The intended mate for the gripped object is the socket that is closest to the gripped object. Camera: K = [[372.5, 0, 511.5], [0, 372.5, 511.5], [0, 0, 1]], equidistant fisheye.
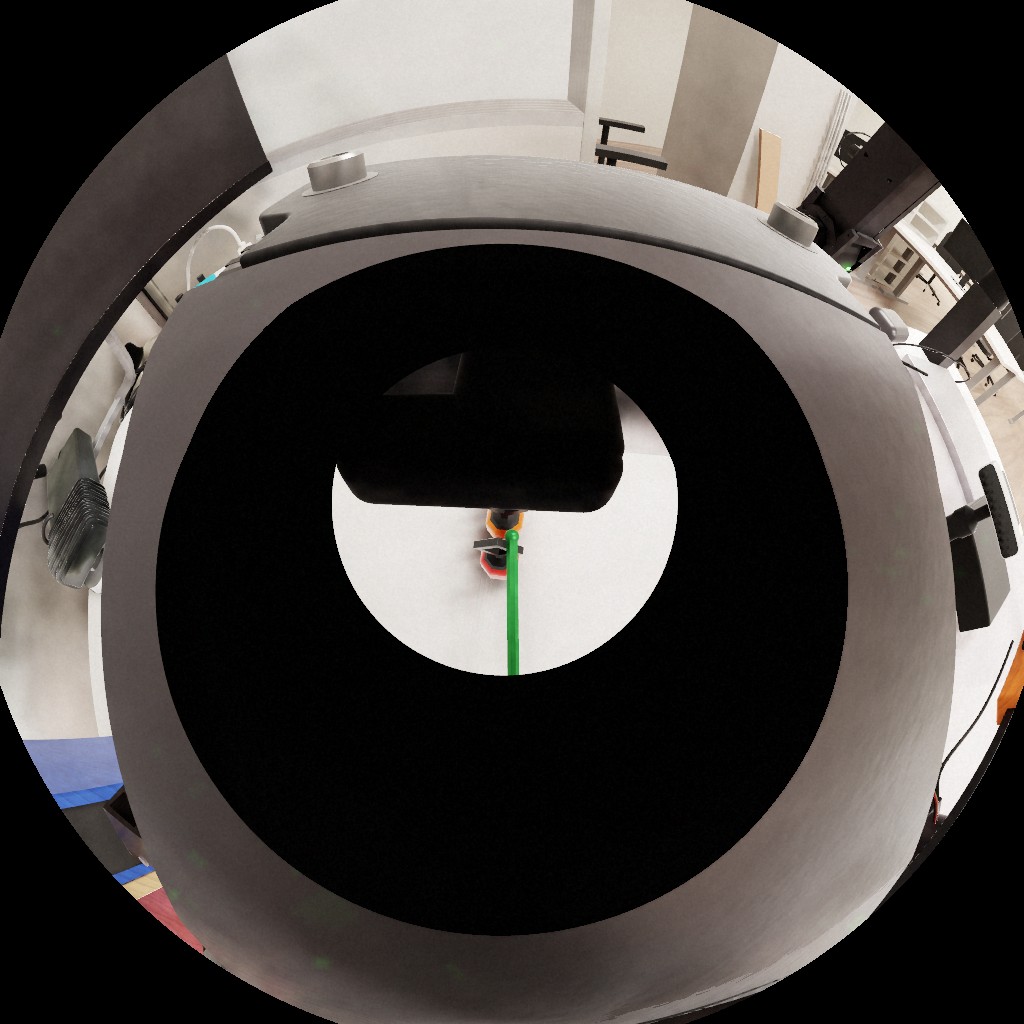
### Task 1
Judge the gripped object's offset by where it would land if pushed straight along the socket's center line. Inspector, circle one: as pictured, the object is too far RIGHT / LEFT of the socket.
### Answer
Right
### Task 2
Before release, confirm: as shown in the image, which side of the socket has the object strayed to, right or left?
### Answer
Right
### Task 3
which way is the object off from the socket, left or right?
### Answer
right
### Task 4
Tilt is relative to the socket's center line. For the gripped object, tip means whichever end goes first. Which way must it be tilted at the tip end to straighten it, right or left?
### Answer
right
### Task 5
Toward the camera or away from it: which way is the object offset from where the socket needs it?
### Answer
Toward
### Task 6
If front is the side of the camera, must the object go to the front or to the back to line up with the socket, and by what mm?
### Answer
To the back, 7.0 mm.
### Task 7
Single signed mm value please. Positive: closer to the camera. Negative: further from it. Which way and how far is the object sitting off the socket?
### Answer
7.0
